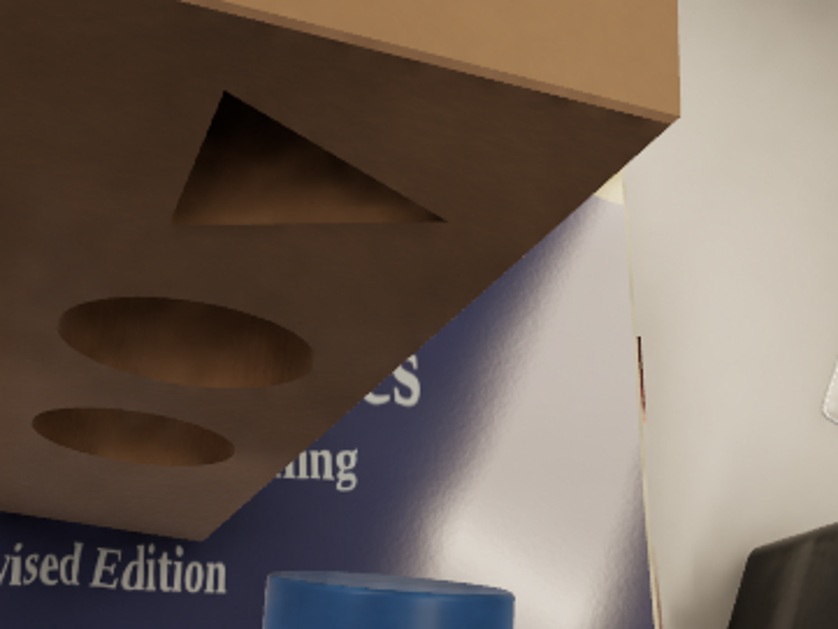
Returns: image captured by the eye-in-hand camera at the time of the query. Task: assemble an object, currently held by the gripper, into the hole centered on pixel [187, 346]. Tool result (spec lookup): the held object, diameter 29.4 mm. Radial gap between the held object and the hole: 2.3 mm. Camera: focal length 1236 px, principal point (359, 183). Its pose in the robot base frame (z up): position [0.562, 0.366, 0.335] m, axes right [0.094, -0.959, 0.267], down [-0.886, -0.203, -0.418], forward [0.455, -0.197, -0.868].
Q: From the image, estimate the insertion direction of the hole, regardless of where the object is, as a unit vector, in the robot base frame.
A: [1.00, 0.00, 0.00]

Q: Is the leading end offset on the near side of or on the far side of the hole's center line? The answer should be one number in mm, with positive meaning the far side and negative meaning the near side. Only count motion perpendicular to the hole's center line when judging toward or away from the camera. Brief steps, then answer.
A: Leading end at (390, 581), hole at (187, 346)
Gap along the axis ≈ 27.6 mm
Pushed straight in, it lands at (408, 361)
Its miss has a component of 11.7 px to the near side
Scale that way ≈ 2.52 px/mm
Offset = 11.7 / 2.52 = 4.6 mm
=> -4.6

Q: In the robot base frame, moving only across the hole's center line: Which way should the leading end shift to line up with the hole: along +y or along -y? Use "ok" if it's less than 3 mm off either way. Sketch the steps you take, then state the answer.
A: Move right ≈ -28.8 mm, along [0.00, -0.98, 0.18]
Move to the far side ≈ 4.6 mm, along [0.00, -0.18, -0.98]
y: -28.8 × -0.98 + 4.6 × -0.18 = 27.4 mm
=> +y

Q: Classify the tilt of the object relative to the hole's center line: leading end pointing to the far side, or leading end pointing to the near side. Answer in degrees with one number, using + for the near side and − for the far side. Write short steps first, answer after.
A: If it were straight, the object would be seen about 81° from end-on
It's seen about 93° from end-on
Its tail end leans 93 - 81 = 12° to the far side, so its leading end points to the near side
=> 12

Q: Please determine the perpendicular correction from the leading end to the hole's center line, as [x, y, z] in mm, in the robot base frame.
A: [0.0, 27.5, -9.9]

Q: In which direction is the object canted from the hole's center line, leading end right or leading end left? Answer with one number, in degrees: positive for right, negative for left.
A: -2

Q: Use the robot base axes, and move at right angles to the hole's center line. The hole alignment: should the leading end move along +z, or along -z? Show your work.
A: Move right ≈ -28.8 mm, along [0.00, -0.98, 0.18]
Move to the far side ≈ 4.6 mm, along [0.00, -0.18, -0.98]
z: -28.8 × 0.18 + 4.6 × -0.98 = -9.7 mm
=> -z
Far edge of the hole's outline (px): (191, 385)
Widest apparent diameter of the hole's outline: 261 px
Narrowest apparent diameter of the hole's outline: 84 px
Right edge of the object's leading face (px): (513, 590)
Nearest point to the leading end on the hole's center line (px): (151, 561)
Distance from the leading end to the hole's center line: 29.2 mm
